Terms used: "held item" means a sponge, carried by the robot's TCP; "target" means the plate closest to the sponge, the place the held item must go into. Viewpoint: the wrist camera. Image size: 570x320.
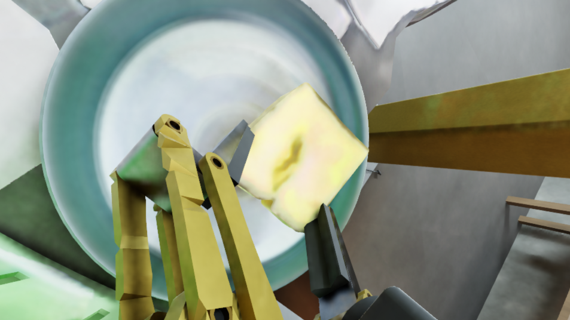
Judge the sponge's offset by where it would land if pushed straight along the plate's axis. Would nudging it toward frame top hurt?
Yes

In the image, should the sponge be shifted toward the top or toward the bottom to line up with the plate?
Toward the bottom

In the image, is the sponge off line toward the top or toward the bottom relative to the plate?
Toward the top

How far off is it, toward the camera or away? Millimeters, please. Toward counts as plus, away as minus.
-17.6 mm

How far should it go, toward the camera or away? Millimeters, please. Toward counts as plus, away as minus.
+17.6 mm
